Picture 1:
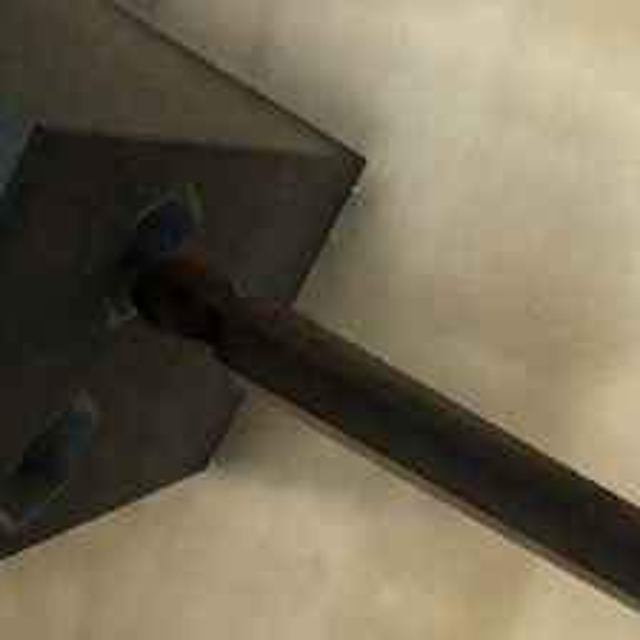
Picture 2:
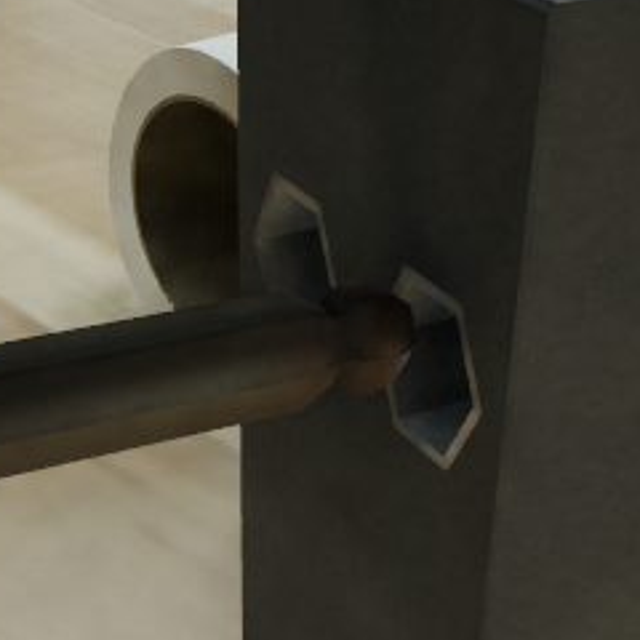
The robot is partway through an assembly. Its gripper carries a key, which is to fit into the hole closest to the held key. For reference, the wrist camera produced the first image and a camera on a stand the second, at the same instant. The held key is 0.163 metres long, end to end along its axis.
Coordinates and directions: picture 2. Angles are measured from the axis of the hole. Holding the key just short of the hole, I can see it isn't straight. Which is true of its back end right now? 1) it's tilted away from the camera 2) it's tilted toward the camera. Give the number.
2

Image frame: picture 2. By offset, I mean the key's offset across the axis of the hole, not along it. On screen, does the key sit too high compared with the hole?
Yes

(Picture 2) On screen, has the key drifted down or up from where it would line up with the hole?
Up

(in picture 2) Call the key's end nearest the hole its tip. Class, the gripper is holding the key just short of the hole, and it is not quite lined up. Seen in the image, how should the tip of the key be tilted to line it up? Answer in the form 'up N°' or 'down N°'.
up 3°

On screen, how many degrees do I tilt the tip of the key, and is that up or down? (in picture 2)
3°, up

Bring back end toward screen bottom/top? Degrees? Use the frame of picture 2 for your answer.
Toward screen bottom, 3°

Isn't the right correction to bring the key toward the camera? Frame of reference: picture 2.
No

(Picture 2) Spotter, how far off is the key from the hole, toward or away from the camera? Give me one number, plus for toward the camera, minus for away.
+0.6 mm
